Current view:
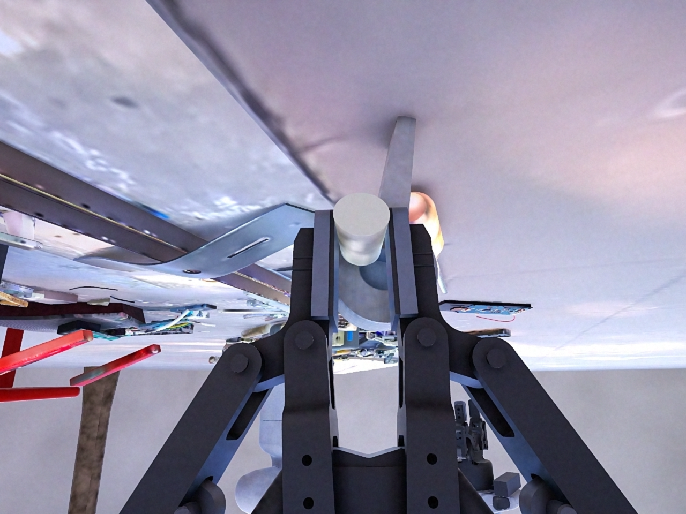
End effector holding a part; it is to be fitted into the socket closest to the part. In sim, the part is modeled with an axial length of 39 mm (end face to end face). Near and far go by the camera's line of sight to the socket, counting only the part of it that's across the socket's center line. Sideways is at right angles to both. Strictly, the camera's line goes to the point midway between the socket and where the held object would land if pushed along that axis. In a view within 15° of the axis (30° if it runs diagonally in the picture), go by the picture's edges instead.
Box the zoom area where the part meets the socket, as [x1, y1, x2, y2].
[250, 150, 440, 340]
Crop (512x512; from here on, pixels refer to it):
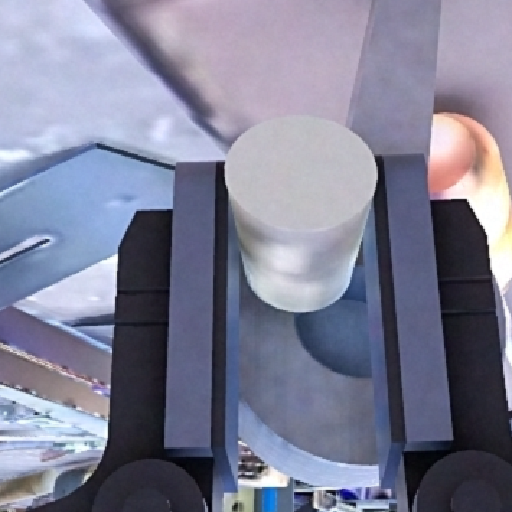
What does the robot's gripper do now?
Swing the part's rear end 4 degrees right, pivoting on its leading end. Move the part 1.2 cm right and 0.2 cm toward the camera. Then push it straight in.
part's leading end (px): [297, 271]
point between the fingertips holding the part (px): [301, 239]
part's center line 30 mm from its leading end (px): [301, 199]
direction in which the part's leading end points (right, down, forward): [0.03, 0.28, 0.96]
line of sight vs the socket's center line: 17 degrees
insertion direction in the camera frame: [-0.05, 0.28, 0.96]
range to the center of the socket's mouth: 16.9 cm
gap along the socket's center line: 0.3 cm
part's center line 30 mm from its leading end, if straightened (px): [319, 200]
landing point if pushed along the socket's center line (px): [296, 276]
